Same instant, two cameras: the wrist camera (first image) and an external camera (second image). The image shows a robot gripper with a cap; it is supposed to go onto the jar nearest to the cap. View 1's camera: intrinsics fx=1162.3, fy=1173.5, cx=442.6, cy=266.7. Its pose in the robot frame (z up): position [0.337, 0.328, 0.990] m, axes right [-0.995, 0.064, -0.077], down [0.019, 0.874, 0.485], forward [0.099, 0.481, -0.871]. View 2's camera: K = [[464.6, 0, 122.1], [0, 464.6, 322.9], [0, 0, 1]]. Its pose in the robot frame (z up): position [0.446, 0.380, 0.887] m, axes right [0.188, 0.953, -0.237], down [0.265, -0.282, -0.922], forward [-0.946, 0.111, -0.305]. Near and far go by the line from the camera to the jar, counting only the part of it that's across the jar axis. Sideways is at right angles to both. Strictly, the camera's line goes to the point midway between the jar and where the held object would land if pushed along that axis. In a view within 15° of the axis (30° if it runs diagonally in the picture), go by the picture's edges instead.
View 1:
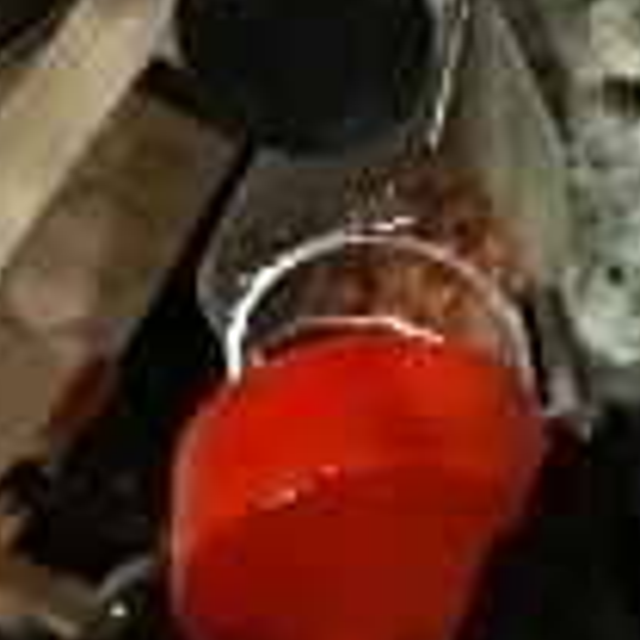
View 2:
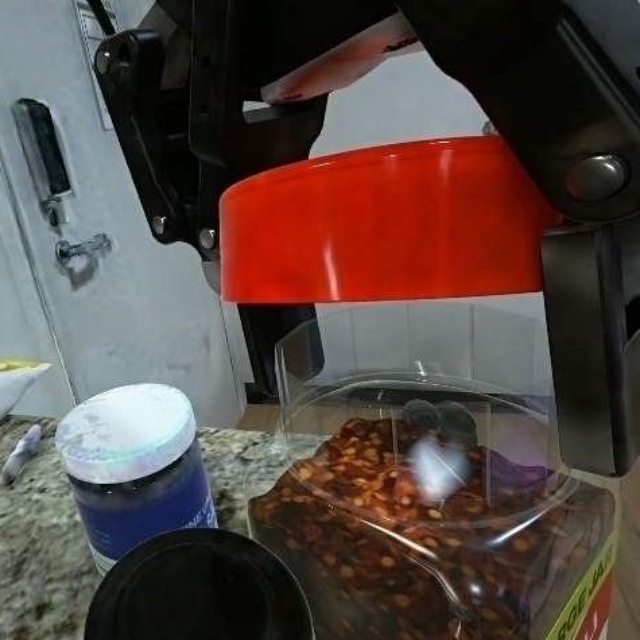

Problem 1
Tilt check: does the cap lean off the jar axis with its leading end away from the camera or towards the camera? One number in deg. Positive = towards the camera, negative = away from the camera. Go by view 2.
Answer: 17
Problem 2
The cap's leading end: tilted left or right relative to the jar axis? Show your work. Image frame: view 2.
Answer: Leading end at (367, 294)
20 mm back along its center line: (365, 191)
If it were straight, that would be at (359, 192)
The difference has a component of 5.8 px right
At about 6.0 px/mm, that's 5.8 / 6.0 = 1.0 mm
Its rear end leans asin(1.0 / 20) = 3° that way, so its leading end points left
Final answer: Left
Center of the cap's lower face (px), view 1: (366, 469)
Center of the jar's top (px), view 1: (362, 446)
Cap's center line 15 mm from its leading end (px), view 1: (376, 553)
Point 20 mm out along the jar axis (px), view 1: (343, 532)
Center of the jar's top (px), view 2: (401, 344)
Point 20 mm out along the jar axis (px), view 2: (396, 247)
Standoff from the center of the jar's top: 11.5 mm
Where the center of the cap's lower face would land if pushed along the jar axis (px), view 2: (371, 346)
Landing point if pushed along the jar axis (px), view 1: (376, 423)
